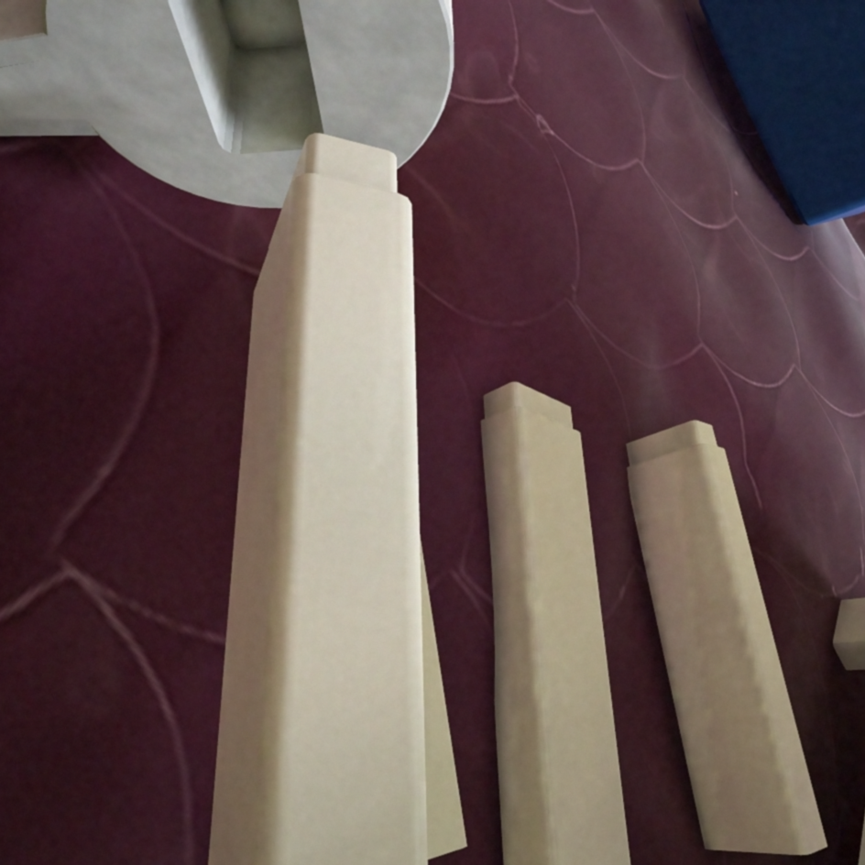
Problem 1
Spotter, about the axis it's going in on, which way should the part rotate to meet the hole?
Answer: Counterclockwise

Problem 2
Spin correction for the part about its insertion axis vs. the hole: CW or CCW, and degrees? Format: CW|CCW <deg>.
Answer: CCW 24

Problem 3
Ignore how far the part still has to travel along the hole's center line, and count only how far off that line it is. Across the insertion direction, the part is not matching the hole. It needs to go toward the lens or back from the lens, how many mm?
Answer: Toward the lens, 2.8 mm.

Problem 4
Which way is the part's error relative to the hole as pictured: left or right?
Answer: Right

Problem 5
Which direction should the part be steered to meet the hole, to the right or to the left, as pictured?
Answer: It should be steered to the left.
